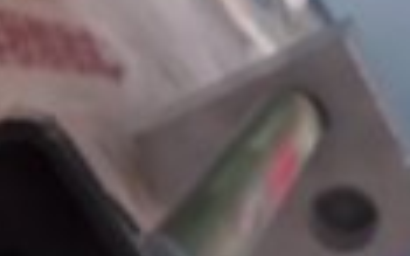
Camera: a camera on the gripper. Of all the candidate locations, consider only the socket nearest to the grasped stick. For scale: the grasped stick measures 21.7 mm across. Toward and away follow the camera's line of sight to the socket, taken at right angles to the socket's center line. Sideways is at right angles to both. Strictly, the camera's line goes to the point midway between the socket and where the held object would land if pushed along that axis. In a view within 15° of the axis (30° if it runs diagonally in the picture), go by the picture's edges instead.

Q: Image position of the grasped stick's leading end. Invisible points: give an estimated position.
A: [287, 122]
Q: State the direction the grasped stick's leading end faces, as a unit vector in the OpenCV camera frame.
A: [0.33, -0.28, 0.90]
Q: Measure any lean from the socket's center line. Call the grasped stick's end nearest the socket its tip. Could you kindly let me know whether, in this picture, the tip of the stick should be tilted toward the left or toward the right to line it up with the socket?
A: The tip should be tilted toward the left.
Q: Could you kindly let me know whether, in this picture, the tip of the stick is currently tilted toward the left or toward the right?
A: The tip is tilted toward the right.
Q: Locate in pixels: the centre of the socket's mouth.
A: [291, 123]
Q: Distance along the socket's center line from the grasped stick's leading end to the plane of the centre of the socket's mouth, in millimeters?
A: Unclear from this far: about 3 to 35 mm. A closer look would help.
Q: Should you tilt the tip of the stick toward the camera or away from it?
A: away
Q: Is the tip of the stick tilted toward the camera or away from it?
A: toward
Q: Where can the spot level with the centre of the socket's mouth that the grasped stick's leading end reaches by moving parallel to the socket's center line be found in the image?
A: [292, 109]
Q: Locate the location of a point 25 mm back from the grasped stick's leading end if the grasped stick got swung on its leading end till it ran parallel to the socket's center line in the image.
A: [276, 145]
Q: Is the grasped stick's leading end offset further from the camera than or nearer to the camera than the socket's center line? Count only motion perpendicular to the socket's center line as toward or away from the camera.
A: Nearer
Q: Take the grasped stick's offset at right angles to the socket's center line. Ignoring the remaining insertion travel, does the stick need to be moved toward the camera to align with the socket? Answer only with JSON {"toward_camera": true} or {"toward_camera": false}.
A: {"toward_camera": false}
